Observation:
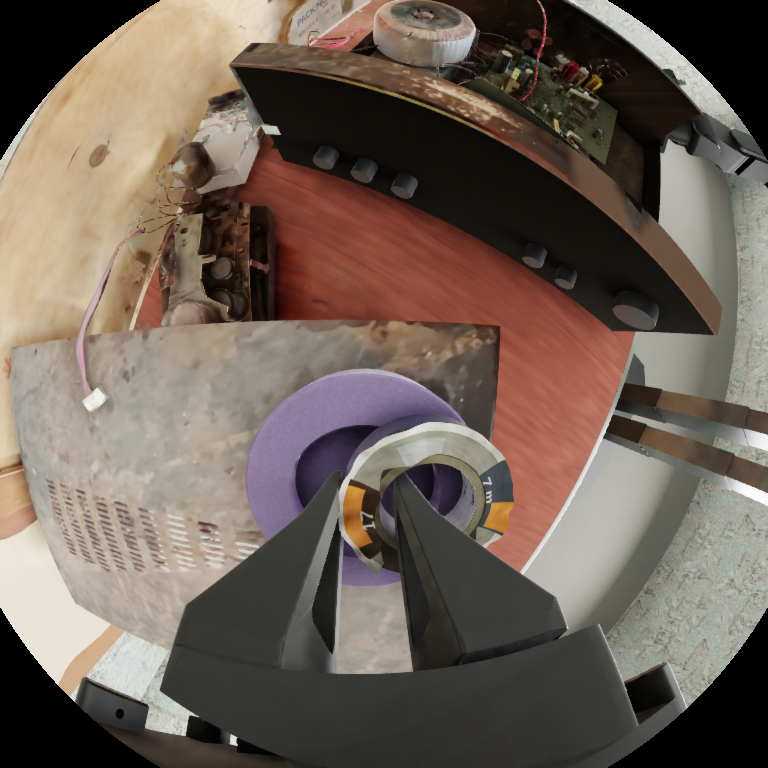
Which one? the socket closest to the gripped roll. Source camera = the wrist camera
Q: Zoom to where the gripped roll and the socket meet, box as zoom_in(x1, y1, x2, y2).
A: zoom_in(170, 260, 570, 660)
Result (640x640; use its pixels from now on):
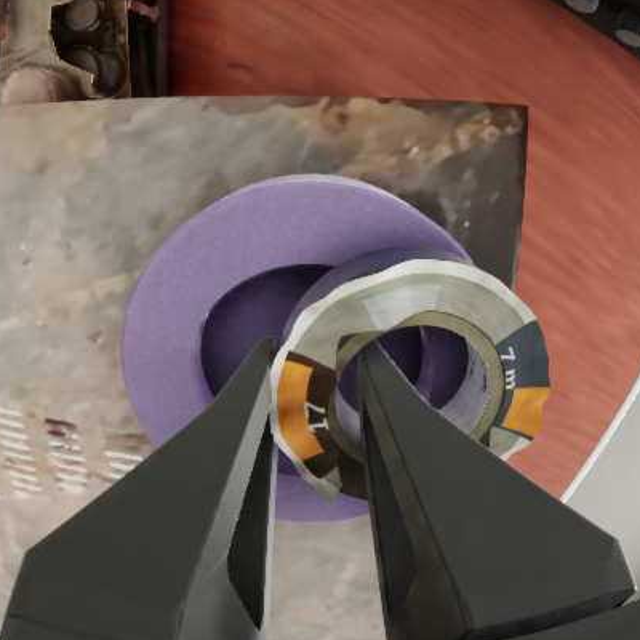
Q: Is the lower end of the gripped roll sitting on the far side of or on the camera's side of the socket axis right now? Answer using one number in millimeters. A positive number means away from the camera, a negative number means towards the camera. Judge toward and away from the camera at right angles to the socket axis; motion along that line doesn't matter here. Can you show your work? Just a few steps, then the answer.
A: Leading end at (402, 365), socket at (311, 382)
Gap along the axis ≈ 2.9 mm
Pushed straight in, it lands at (400, 360)
Its miss has a component of 6.5 px towards the camera
Scale that way ≈ 3.46 px/mm
Offset = 6.5 / 3.46 = 1.9 mm
=> -1.9
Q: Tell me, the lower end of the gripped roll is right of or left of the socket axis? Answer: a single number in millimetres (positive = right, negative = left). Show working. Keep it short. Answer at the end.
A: Leading end at (402, 365), socket at (311, 382)
Gap along the axis ≈ 2.9 mm
Pushed straight in, it lands at (400, 360)
Its miss has a component of 91.9 px right
Scale that way ≈ 3.96 px/mm
Offset = 91.9 / 3.96 = 23.2 mm
=> +23.2
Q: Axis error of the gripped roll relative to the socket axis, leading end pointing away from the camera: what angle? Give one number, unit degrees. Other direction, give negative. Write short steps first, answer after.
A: If it were straight, the gripped roll would be seen about 28° from end-on
It's seen about 26° from end-on
Its rear end leans 28 - 26 = 2° towards the camera, so its leading end points away from the camera
=> +2
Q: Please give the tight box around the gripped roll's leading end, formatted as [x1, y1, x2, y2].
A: [278, 246, 517, 463]
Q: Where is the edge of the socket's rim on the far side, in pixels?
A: (332, 475)
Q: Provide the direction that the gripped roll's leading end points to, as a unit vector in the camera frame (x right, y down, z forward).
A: [-0.04, -0.09, 1.00]
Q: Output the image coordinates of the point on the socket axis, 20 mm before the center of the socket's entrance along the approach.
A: (310, 423)
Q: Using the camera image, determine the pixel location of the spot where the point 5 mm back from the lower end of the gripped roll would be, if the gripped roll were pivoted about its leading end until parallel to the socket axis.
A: (405, 374)
